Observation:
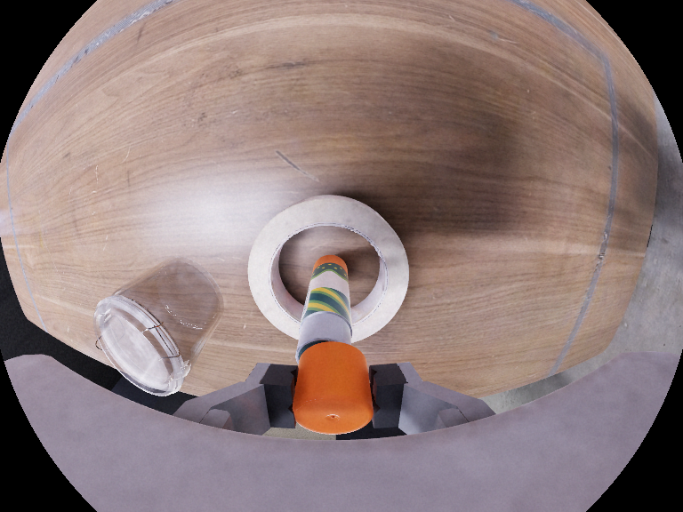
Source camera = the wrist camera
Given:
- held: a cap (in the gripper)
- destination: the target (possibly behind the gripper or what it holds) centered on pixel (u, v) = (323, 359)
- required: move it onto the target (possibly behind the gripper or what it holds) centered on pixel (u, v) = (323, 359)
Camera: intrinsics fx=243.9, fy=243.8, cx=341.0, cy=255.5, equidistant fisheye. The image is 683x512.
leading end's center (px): (332, 365)
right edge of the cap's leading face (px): (366, 366)
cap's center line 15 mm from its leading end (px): (332, 396)
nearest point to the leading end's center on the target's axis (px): (322, 373)
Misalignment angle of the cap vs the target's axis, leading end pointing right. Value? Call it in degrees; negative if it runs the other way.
-1
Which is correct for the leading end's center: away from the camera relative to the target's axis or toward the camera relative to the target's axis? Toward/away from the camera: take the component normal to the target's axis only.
toward
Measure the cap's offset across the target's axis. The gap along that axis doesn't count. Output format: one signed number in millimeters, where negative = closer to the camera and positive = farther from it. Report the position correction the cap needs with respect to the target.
4.7
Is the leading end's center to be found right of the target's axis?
yes
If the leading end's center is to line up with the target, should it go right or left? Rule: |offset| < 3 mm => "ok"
left
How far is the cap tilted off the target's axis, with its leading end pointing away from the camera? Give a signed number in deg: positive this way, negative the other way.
-2
